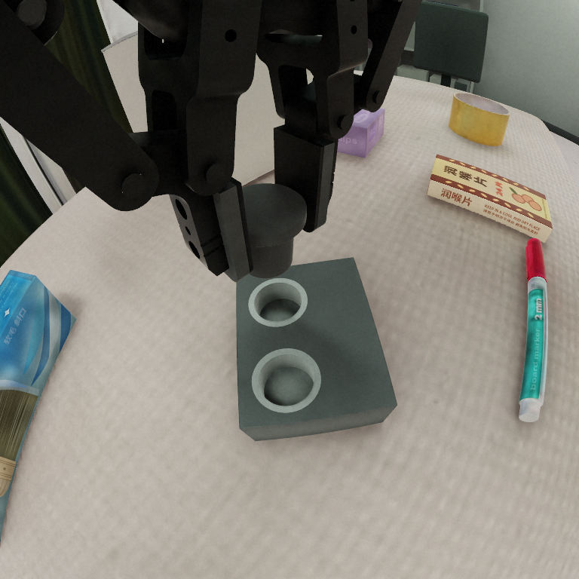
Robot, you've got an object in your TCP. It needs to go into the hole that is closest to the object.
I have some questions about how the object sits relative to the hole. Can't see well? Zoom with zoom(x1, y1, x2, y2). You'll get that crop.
zoom(200, 190, 390, 380)
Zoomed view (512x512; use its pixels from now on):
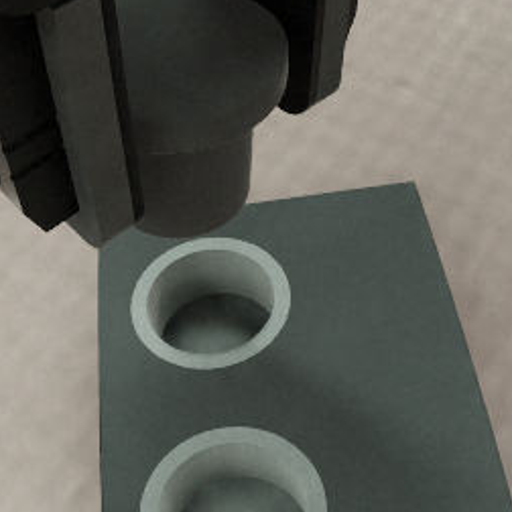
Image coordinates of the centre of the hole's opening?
x=209, y=299
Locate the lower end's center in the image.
x=179, y=188
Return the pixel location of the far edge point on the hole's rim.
x=199, y=250
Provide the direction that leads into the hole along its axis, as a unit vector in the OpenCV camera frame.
[0.09, 0.61, 0.79]
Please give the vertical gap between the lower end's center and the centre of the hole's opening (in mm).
31.6
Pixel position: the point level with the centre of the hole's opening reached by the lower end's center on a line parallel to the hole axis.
x=206, y=308
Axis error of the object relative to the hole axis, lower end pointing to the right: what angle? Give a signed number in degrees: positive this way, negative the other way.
-5
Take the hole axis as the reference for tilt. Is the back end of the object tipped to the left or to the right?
right
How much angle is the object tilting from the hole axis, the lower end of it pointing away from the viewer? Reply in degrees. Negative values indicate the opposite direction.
1
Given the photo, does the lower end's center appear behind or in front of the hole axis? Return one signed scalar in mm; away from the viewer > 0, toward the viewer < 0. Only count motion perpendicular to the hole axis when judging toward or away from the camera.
-1.7
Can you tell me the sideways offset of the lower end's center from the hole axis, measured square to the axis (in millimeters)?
2.0
